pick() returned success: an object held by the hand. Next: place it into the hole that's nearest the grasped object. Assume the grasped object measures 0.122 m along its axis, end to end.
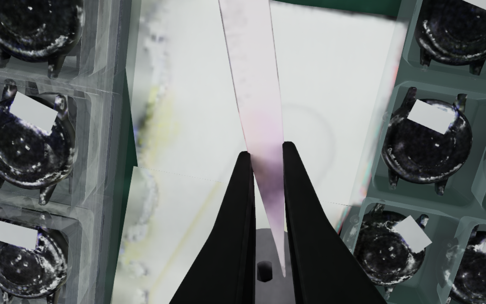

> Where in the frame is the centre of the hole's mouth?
[264, 271]
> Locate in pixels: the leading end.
[284, 270]
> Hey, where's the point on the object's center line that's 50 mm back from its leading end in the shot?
[272, 195]
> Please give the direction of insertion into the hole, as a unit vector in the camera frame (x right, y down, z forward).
[0.15, 0.68, 0.72]
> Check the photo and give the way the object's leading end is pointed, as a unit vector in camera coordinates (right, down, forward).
[0.15, 0.73, 0.67]
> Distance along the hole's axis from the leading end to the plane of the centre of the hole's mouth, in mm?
2.0 mm
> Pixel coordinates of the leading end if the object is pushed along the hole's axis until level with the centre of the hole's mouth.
[284, 273]
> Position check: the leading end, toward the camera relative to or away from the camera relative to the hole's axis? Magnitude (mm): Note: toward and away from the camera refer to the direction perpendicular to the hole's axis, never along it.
toward, 2.7 mm
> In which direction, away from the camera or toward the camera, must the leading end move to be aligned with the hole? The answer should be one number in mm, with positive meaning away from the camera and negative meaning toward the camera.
2.7
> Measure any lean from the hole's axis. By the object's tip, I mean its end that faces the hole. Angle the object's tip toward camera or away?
away
